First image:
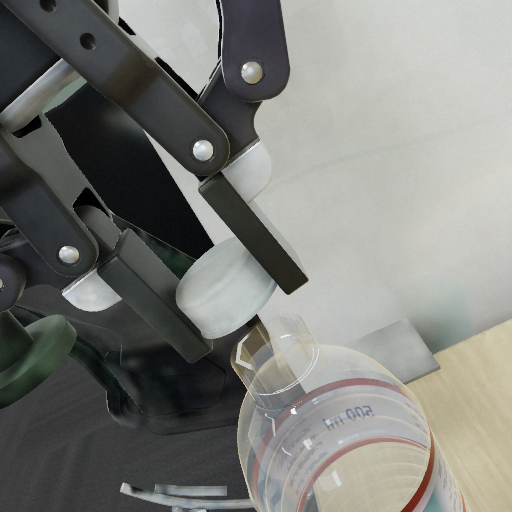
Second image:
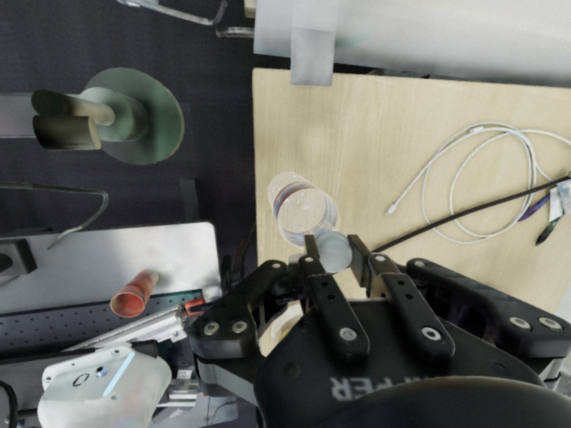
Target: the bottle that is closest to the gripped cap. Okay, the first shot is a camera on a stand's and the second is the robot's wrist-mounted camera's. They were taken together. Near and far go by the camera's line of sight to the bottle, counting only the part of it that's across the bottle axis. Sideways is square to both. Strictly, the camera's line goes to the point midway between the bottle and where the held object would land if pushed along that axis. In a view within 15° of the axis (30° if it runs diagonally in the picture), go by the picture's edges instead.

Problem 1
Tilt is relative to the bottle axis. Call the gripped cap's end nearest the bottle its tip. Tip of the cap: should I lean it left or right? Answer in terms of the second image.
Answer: Left.
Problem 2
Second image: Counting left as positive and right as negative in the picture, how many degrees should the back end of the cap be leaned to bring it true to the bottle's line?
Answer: -8°
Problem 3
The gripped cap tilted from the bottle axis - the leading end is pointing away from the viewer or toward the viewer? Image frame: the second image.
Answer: Away
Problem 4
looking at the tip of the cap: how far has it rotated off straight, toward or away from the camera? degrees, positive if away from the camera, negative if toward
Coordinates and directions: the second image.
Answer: +6°
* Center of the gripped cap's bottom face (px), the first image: [238, 298]
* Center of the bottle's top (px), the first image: [267, 341]
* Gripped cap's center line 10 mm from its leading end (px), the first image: [215, 273]
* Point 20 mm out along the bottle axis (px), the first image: [235, 290]
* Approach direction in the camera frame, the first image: [0.46, 0.78, 0.42]
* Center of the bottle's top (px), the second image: [323, 239]
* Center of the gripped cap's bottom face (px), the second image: [330, 248]
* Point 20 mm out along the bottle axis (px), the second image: [332, 250]
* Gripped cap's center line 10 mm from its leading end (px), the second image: [332, 255]
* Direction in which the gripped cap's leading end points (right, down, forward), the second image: [0.02, -0.30, 0.95]
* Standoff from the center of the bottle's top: 17.3 mm
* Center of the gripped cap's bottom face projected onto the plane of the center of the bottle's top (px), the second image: [323, 239]
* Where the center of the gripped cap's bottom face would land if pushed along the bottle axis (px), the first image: [266, 342]
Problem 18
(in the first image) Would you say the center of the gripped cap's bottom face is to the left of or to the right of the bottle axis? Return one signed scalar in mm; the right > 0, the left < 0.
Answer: -0.4
